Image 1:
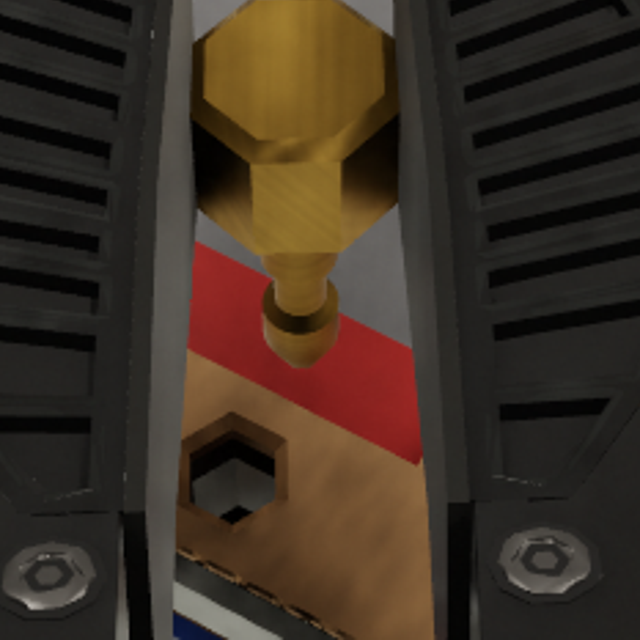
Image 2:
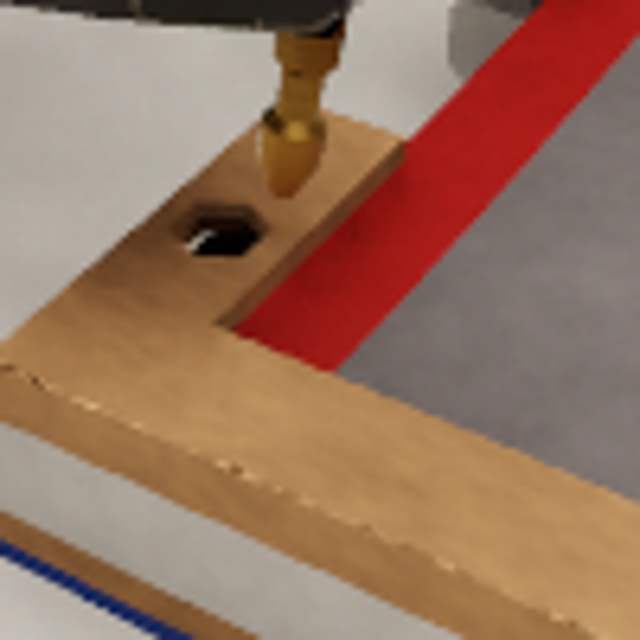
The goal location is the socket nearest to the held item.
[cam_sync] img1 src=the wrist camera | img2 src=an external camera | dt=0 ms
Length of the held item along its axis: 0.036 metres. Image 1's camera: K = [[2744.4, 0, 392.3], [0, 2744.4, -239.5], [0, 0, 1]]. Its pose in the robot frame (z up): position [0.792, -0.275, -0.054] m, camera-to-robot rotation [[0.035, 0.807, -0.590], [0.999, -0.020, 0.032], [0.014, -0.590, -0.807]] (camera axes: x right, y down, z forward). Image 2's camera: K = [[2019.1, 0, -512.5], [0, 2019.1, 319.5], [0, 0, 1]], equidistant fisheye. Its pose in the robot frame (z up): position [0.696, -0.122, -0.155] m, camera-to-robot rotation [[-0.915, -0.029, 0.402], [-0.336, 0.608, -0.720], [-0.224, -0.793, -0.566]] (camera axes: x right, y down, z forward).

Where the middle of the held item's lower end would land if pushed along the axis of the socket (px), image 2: (281, 267)
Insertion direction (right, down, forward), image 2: [0.22, 0.79, 0.57]
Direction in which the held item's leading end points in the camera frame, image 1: [-0.01, 0.71, 0.70]
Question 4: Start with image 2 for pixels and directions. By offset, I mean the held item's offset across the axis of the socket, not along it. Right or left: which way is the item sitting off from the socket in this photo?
right
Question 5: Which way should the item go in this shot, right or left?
It should go left.
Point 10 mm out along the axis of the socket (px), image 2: (218, 140)
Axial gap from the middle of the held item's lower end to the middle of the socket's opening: 8 mm
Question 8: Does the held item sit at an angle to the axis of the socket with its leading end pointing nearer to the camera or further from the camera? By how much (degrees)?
0.4 degrees further
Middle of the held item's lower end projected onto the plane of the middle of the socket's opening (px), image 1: (303, 398)
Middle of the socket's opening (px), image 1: (232, 471)
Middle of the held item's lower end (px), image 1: (302, 356)
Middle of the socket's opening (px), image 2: (220, 229)
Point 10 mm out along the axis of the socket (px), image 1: (227, 422)
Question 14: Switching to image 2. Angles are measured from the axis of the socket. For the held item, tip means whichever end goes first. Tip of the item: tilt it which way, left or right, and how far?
9.3° to the right
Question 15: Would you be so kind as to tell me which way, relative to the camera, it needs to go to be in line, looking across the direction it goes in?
Away from the camera
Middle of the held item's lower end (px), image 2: (281, 193)
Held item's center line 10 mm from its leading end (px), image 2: (299, 99)
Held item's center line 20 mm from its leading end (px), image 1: (297, 207)
